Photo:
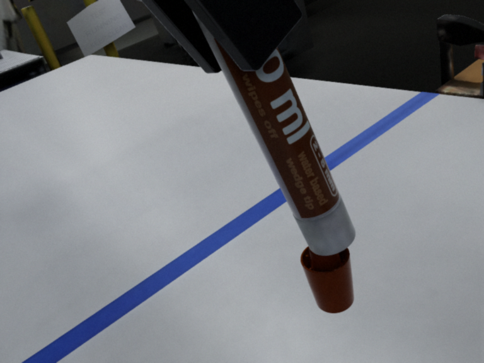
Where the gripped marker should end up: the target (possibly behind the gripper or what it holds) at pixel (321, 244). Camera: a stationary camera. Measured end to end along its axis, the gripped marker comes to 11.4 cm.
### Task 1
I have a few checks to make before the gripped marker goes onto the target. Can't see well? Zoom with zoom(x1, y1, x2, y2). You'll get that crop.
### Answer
zoom(270, 140, 390, 260)
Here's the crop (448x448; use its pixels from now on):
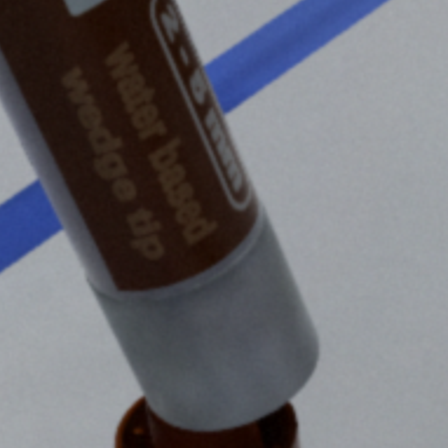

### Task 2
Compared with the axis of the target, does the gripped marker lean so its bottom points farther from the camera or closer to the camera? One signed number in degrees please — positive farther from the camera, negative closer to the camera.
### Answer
-1

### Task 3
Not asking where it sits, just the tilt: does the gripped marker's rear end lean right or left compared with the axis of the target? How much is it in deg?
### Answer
left, 9 degrees

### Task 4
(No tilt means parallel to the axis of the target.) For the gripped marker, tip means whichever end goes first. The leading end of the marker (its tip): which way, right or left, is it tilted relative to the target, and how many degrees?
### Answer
Right, 9°

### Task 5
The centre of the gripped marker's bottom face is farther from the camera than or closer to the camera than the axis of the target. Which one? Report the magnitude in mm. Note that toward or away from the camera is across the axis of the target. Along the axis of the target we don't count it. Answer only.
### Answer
closer, 0.4 mm
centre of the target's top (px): (194, 390)
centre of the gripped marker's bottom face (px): (231, 367)
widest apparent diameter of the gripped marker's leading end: 183 px
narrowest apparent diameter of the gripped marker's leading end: 114 px
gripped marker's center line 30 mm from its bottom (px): (117, 119)
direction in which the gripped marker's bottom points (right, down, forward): [0.43, 0.79, 0.44]
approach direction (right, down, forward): [0.27, 0.83, 0.49]
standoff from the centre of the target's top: 2.2 mm
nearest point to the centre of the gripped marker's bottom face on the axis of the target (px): (190, 373)
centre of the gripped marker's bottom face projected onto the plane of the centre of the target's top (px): (235, 384)
